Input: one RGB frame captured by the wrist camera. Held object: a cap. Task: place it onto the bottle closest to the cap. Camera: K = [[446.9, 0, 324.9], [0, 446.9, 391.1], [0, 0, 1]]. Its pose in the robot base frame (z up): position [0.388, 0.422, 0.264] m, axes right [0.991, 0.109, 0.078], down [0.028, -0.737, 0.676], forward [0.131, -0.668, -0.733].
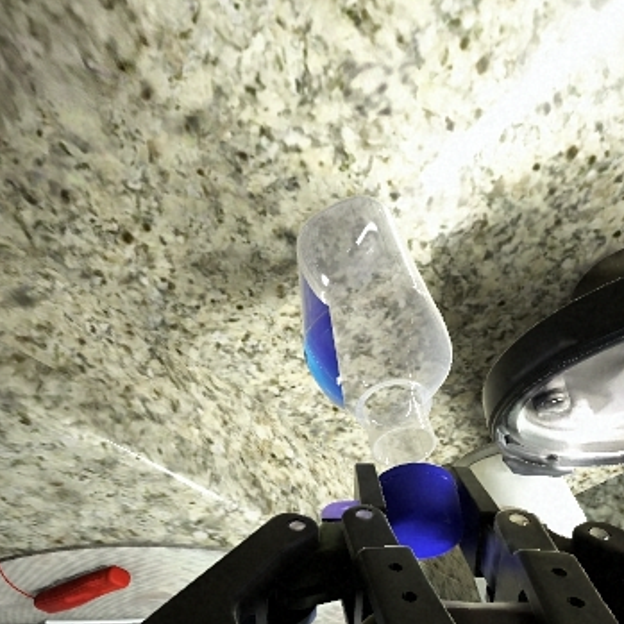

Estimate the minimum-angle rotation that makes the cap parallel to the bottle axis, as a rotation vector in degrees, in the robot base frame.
[2, 6, 0]
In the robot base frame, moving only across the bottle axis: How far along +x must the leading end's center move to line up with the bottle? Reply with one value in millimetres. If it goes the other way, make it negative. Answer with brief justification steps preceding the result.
Move right ≈ 0.6 mm, along [0.92, 0.38, 0.00]
Move to the far side ≈ -2.1 mm, along [0.38, -0.92, 0.00]
x: 0.6 × 0.92 + -2.1 × 0.38 = -0.2 mm
So: -0.2
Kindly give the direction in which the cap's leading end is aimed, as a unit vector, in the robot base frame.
[0.11, -0.03, -0.99]
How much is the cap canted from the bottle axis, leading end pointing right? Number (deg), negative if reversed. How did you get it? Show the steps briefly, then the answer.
Leading end at (413, 489)
10 mm back along its center line: (416, 513)
If it were straight, that would be at (419, 514)
The difference has a component of 2.6 px left
At about 2.97 px/mm, that's 2.6 / 2.97 = 0.9 mm
Its rear end leans asin(0.9 / 10) = 5° that way, so its leading end points right
So: 5
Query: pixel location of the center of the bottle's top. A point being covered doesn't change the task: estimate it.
(403, 447)
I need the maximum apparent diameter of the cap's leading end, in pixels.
85 px
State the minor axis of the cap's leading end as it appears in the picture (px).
52 px
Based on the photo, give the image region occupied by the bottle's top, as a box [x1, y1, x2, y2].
[371, 424, 436, 467]
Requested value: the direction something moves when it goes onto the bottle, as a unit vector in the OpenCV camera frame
[-0.08, -0.68, 0.73]
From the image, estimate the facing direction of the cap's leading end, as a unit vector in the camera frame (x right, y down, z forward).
[0.03, -0.64, 0.76]
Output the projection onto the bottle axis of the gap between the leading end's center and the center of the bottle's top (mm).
18.0 mm
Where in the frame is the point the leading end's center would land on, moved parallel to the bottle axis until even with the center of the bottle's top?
(402, 450)
